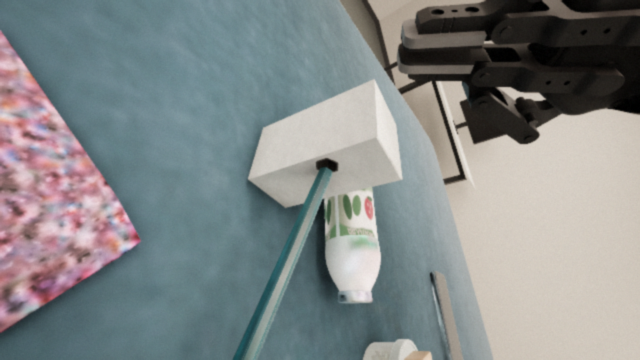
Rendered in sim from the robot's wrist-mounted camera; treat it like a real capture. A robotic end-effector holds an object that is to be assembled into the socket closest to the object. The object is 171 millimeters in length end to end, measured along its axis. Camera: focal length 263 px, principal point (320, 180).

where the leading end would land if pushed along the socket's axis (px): (326, 169)

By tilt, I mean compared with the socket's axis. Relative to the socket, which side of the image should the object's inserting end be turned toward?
Left

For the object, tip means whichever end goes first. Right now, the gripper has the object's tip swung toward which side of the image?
Right
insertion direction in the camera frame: [0.09, -0.81, 0.58]

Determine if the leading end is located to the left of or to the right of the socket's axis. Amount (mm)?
0 mm
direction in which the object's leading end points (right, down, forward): [0.31, -0.71, 0.63]
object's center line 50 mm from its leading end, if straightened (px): (317, 268)
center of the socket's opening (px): (327, 166)
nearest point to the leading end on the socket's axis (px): (326, 168)
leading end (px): (326, 171)

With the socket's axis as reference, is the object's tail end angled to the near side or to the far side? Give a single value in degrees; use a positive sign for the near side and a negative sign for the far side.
5

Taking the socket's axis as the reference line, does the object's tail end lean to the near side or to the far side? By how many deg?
near side, 5°
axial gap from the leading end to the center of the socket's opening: 2 mm

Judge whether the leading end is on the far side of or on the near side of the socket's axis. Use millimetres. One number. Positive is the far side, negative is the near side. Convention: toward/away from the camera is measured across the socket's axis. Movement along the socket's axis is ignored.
2
